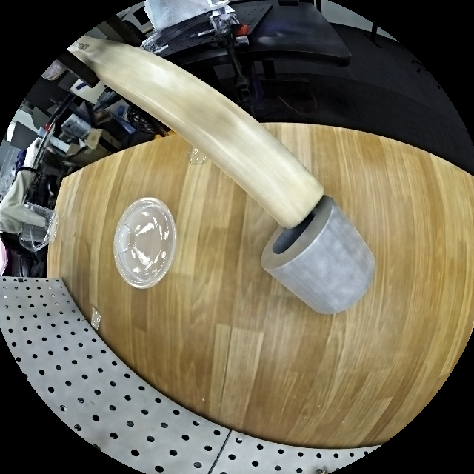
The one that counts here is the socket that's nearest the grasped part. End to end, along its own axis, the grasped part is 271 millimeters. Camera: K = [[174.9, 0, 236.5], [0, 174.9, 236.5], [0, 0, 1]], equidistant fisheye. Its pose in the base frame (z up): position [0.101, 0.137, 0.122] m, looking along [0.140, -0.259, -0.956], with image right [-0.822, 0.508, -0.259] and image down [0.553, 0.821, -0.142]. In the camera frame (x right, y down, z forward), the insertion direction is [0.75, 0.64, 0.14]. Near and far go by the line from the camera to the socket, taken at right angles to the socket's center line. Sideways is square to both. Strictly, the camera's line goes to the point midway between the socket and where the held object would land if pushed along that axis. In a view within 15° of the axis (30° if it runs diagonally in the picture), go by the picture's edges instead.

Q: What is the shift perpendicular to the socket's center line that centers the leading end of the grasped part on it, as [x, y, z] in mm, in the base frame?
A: [10.7, 3.8, 1.8]

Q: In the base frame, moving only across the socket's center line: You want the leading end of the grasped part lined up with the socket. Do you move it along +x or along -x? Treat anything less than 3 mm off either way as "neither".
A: +x

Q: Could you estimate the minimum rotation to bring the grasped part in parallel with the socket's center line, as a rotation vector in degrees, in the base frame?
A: [5, 2, 0]

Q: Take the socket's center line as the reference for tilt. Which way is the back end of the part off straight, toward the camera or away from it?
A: Toward the camera, by 5°.

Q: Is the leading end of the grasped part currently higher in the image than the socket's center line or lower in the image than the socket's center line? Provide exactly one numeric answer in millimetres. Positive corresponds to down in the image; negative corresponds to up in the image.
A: -10

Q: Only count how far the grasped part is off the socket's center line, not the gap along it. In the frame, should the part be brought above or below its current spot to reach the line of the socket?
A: Below

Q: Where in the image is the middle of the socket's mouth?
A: (293, 229)

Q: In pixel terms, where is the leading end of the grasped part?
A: (303, 208)

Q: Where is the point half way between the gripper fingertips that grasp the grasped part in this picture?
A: (114, 64)

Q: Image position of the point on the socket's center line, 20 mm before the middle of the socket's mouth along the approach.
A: (262, 199)

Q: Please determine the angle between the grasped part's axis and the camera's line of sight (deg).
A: 67 deg

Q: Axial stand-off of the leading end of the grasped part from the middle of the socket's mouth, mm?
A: 2 mm

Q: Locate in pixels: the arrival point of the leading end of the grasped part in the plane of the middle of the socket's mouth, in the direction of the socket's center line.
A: (306, 211)
